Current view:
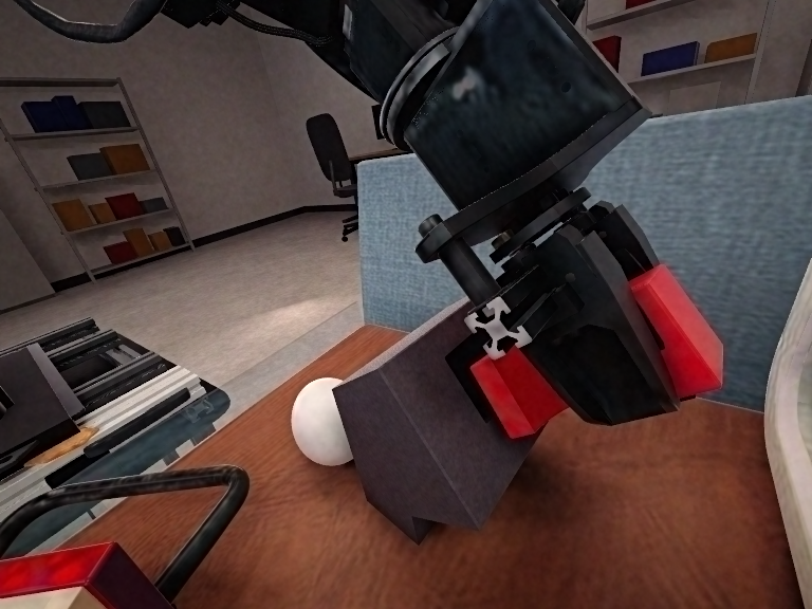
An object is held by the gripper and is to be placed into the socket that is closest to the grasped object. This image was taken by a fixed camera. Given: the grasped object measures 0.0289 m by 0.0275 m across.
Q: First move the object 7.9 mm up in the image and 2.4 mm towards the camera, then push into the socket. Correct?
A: No. Tilt the object's back end 6° down in the image and 5° towards the camera, pivoting on its leading end. Turn it 8° counterclockwise, as seen from its back end. Then make that move, and push it straight in.
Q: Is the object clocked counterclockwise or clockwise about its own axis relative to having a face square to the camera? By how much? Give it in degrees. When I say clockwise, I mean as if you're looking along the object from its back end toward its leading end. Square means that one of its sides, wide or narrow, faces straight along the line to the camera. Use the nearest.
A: 12° counterclockwise
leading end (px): (507, 385)
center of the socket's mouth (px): (486, 369)
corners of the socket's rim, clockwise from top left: (443, 357), (485, 321), (522, 379), (486, 424)
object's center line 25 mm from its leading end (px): (567, 363)
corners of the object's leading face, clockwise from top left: (468, 367), (505, 341), (542, 401), (510, 440)
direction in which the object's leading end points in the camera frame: [-0.57, 0.46, 0.69]
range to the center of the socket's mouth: 13.9 cm
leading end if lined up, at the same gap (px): (496, 366)
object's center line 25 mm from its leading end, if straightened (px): (567, 372)
